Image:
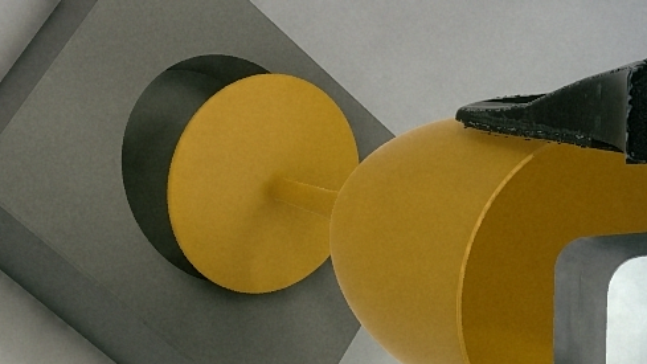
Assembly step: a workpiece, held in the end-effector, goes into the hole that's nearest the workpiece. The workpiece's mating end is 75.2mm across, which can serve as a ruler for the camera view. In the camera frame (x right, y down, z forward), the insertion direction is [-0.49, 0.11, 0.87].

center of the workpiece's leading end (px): (264, 184)
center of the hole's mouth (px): (226, 168)
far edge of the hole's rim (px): (319, 143)
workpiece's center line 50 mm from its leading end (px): (344, 209)
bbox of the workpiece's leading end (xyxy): [166, 73, 357, 291]
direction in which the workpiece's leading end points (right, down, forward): [-0.49, -0.18, 0.85]
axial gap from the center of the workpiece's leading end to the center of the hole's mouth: 14.3 mm
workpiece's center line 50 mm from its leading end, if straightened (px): (344, 163)
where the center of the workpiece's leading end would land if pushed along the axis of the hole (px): (244, 189)
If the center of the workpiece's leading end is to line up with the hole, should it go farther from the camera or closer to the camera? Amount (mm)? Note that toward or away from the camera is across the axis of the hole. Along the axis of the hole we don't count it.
closer, 4.8 mm
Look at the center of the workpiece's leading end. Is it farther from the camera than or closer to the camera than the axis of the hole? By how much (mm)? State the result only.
farther, 4.8 mm
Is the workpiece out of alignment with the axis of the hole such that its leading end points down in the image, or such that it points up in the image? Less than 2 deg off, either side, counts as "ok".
up
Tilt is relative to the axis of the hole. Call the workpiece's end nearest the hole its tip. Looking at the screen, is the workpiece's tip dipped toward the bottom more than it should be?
No
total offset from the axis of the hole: 9.8 mm
